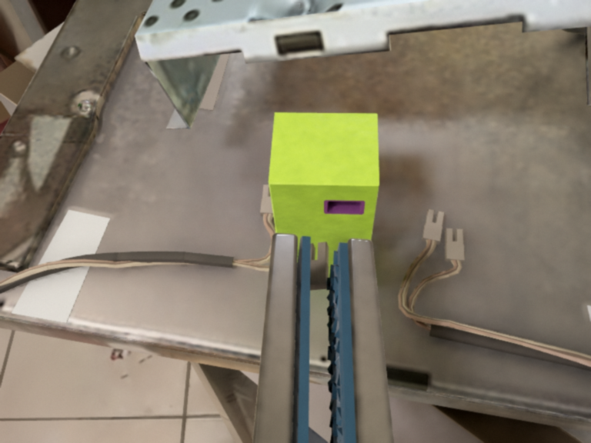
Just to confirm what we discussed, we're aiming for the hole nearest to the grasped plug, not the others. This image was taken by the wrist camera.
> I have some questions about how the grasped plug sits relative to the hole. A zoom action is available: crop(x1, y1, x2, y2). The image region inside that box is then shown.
crop(210, 140, 380, 310)
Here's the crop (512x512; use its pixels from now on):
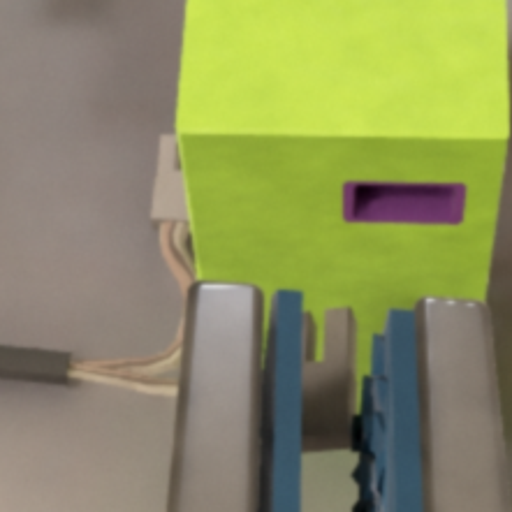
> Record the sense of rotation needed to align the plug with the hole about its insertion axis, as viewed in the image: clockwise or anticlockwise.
clockwise
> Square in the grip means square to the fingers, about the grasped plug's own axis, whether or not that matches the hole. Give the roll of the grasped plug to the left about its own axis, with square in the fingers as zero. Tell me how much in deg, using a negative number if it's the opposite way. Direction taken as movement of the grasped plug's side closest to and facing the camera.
21
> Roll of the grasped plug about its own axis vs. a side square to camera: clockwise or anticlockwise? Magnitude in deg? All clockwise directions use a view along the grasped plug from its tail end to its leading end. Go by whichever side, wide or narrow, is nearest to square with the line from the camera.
16 degrees anticlockwise
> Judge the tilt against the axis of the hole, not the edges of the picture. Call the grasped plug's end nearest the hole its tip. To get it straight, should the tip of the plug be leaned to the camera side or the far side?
Lean it 5° to the camera side.
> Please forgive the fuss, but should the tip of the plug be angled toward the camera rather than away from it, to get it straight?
Yes
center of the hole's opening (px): (403, 203)
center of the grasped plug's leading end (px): (320, 317)
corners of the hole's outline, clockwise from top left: (353, 184), (456, 186), (452, 221), (353, 219)
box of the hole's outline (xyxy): [353, 184, 456, 221]
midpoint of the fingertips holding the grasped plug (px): (326, 365)
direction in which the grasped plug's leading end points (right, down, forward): [0.06, -0.82, 0.58]
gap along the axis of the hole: 12 mm
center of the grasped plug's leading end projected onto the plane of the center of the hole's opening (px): (325, 201)
